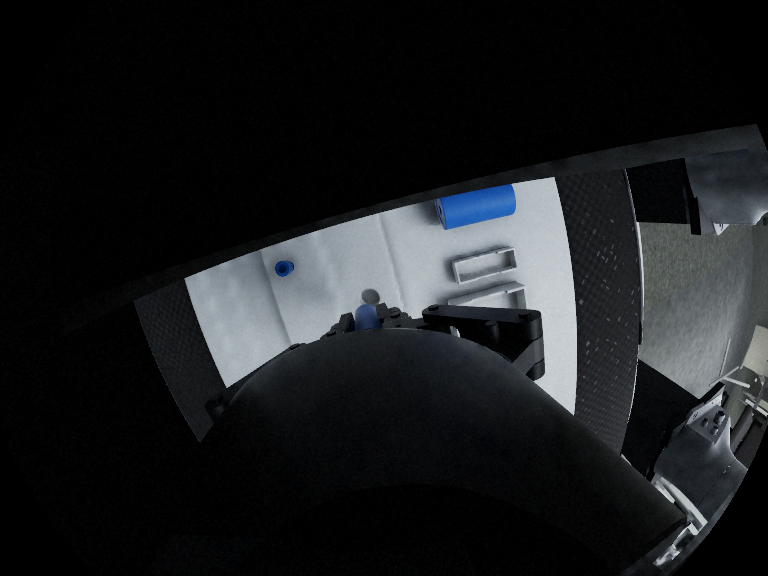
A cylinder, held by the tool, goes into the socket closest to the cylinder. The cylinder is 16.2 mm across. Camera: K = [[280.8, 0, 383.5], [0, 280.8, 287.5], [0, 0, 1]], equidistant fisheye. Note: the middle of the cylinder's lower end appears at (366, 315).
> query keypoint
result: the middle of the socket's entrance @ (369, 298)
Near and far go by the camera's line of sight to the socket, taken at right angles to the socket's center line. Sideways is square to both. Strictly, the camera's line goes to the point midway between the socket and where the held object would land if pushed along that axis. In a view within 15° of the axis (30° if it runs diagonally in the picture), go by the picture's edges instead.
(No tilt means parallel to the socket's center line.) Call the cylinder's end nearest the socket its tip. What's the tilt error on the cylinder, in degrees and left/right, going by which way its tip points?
9° left
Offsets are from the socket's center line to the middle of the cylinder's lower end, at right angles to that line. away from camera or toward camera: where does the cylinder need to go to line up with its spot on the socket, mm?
toward camera, 3 mm
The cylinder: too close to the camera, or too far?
Too far
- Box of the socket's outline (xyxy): [359, 288, 379, 308]
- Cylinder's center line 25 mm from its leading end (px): (368, 327)
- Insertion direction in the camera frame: [0.05, -0.20, 0.98]
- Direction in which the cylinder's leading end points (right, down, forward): [-0.11, -0.21, 0.97]
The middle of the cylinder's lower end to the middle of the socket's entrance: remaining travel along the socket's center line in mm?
Can't tell exactly when looking along the axis: probably 24 to 48 mm. A look from the side would help.
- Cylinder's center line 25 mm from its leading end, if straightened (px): (361, 326)
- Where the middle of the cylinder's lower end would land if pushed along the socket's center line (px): (370, 303)
